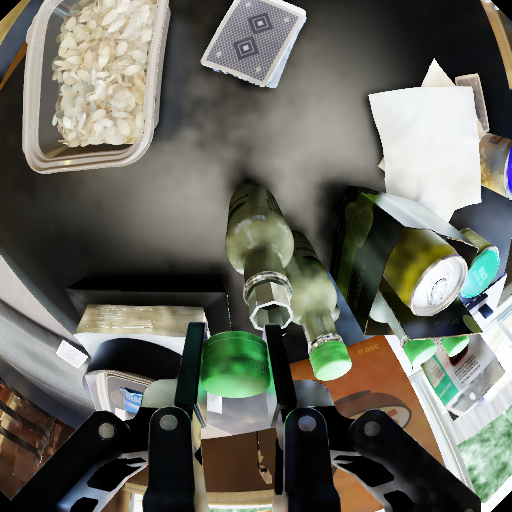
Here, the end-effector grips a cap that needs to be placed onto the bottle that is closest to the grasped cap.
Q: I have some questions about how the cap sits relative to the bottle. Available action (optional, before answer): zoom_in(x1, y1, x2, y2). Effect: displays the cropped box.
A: zoom_in(180, 260, 350, 430)
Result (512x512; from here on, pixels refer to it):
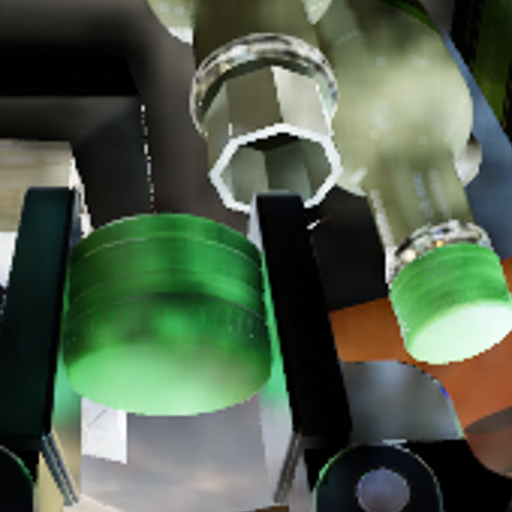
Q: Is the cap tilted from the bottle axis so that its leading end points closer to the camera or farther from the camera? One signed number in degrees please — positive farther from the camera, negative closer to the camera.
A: -5
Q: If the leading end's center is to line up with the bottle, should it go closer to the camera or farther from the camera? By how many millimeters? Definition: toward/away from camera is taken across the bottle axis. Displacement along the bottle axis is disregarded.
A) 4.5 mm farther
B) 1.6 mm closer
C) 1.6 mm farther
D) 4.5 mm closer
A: A
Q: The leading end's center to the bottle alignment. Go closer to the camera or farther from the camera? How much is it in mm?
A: 4.5 mm farther
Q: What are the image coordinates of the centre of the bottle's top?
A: [277, 173]
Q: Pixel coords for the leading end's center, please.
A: [165, 263]
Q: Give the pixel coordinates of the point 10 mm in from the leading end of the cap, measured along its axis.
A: [166, 330]
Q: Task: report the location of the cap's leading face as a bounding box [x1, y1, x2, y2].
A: [67, 206, 263, 309]
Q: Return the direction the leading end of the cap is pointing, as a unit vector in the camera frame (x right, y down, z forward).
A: [-0.06, -0.59, 0.81]
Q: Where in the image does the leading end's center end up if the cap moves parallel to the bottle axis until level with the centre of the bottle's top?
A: [164, 162]
